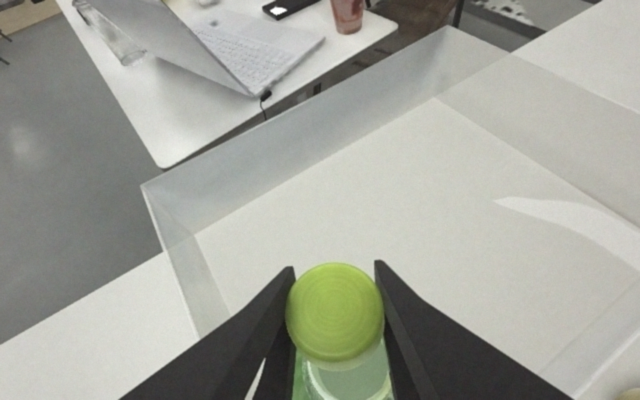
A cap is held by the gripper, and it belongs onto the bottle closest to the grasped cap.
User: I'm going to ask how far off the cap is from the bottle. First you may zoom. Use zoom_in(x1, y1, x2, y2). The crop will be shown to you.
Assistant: zoom_in(240, 170, 470, 400)
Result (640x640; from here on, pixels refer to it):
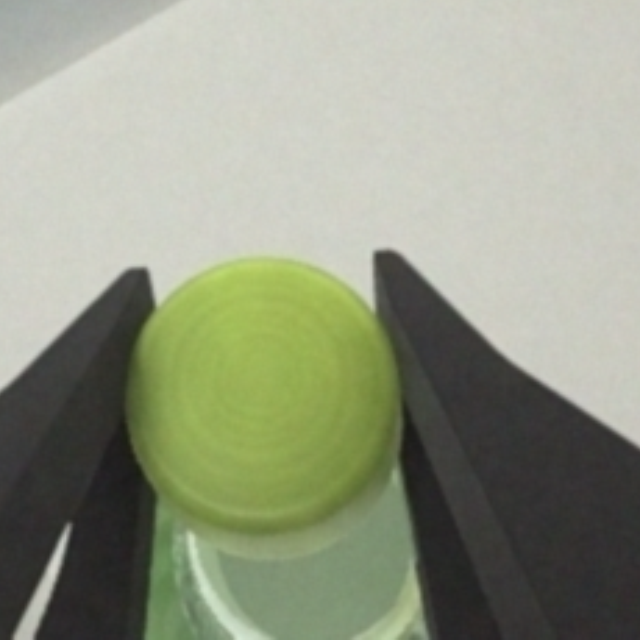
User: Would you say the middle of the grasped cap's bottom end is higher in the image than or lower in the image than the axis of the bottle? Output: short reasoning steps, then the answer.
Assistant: Lower end at [268, 414], bottle at [304, 510]
Gap along the axis ≈ 3.2 mm
Pushed straight on, it lands at [270, 420]
Its miss has a component of 90.8 px toward the top of the picture
Scale that way ≈ 9.32 px/mm
Offset = 90.8 / 9.32 = 9.7 mm
Answer: higher
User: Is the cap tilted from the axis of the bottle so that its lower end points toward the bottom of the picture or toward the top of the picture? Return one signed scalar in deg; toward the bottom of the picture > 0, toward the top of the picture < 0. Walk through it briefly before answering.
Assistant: Lower end at [268, 414]
10 mm back along its center line: [260, 383]
If it were straight, that would be at [260, 391]
The difference has a component of 8.8 px toward the top of the picture
At about 9.62 px/mm, that's 8.8 / 9.62 = 0.9 mm
Its back end leans asin(0.9 / 10) = 5° that way, so its lower end points toward the bottom of the picture
Answer: +5
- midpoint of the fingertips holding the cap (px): [264, 296]
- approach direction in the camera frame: [0.13, 0.56, 0.82]
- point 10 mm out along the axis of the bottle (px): [299, 496]
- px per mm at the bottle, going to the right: 8.9
